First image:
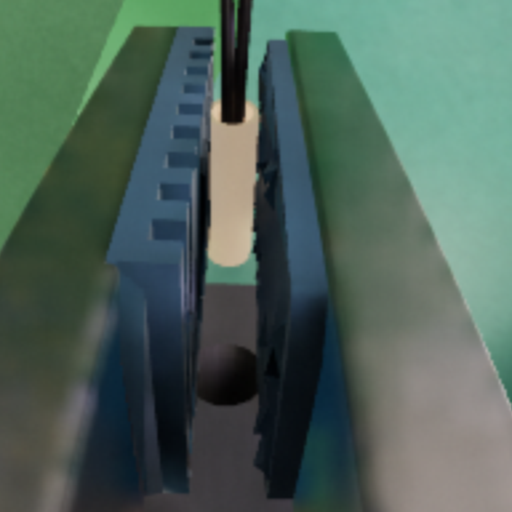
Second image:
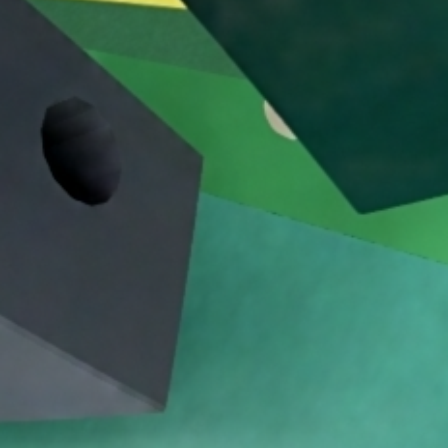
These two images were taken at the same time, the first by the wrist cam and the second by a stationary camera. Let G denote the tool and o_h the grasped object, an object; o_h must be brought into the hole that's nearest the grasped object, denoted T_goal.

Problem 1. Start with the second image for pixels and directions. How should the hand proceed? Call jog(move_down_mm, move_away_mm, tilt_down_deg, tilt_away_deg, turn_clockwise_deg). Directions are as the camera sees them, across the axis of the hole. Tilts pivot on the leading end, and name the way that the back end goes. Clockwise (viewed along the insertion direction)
jog(-3.1, -3.1, 3, 3, 0)

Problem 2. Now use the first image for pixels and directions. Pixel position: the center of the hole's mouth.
(225, 374)

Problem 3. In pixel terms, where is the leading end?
(228, 256)

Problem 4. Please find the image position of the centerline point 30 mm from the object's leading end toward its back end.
(234, 55)

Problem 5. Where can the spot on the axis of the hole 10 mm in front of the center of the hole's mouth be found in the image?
(226, 331)

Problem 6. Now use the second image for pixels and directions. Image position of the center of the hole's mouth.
(83, 150)

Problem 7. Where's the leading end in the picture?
(276, 114)

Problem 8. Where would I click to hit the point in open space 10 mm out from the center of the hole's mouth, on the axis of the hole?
(160, 121)

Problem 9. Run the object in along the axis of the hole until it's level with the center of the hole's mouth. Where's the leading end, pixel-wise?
(111, 172)

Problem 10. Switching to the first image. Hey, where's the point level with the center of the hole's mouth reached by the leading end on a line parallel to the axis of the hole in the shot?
(226, 351)
